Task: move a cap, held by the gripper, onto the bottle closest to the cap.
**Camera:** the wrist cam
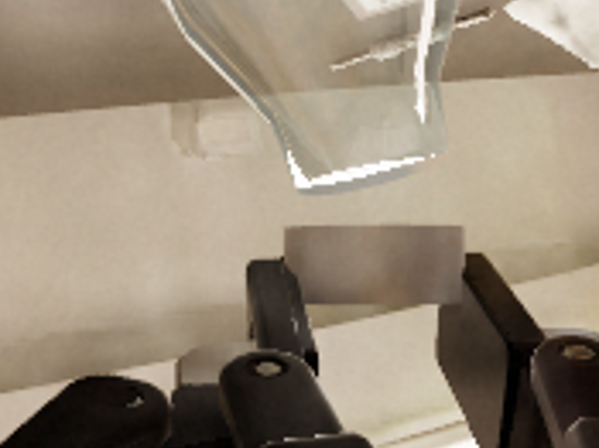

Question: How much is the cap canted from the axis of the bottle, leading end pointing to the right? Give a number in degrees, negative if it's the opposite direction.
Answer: 14

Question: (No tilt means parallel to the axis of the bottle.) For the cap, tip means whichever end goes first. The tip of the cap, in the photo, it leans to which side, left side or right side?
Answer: right

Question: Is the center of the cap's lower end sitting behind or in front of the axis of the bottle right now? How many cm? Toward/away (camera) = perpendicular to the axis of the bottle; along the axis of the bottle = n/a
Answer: Hard to tell from this view: somewhere between 0.2 cm in front and 1.1 cm behind. I'd look again from closer, or from another side.

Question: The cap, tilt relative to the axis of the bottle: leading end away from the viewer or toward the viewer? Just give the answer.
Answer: toward

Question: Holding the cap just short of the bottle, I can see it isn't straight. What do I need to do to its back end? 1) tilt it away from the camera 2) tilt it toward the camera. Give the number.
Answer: 2
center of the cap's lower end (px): (373, 227)
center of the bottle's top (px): (374, 172)
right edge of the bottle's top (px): (451, 152)
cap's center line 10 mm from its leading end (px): (374, 289)
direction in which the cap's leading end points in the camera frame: [0.00, -1.00, 0.04]
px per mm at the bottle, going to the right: 6.3
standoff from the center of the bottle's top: 0.8 cm
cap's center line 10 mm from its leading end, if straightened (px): (388, 287)
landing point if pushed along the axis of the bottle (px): (362, 183)
